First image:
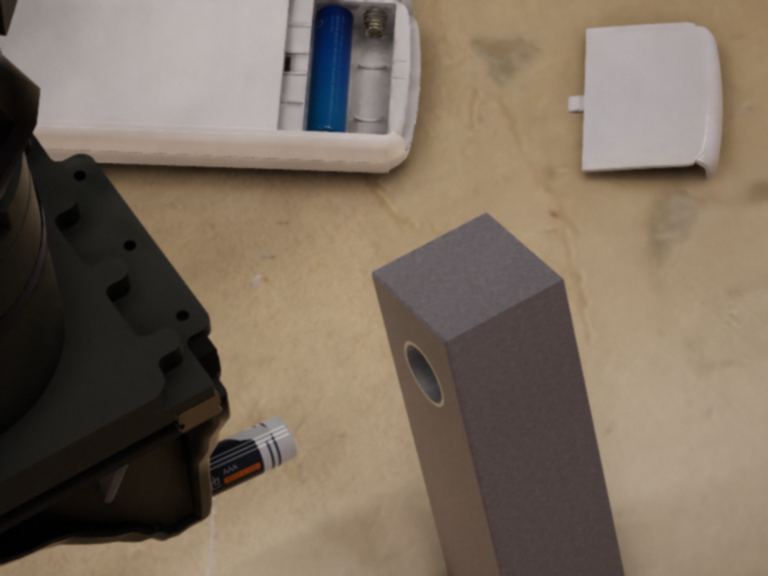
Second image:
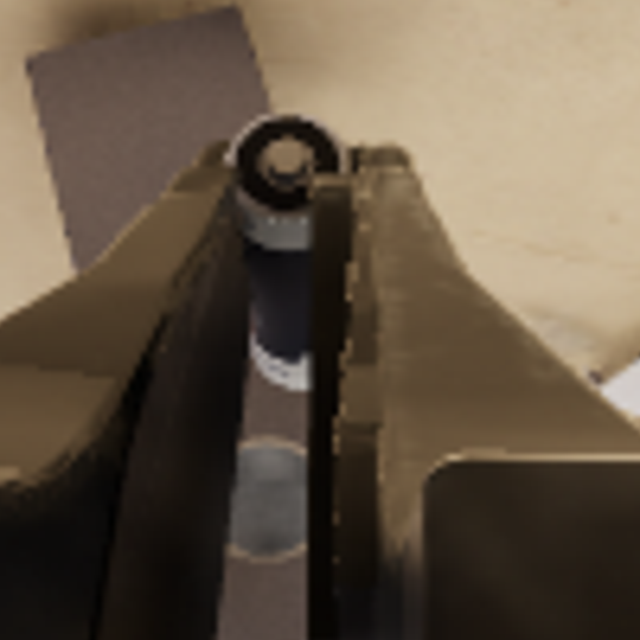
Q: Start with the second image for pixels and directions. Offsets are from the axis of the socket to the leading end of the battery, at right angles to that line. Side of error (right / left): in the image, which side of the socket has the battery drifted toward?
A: Right
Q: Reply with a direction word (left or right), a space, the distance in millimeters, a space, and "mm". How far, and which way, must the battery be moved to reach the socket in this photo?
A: left 6 mm
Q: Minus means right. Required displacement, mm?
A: 6 mm
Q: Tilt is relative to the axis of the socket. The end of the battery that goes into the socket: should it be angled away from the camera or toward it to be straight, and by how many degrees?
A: Toward the camera, 5°
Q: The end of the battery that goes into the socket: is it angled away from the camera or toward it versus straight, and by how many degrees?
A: Away from the camera, 5°
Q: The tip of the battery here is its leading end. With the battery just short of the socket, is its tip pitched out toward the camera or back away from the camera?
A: Back away from the camera
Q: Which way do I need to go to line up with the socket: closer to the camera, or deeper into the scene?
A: Closer to the camera.
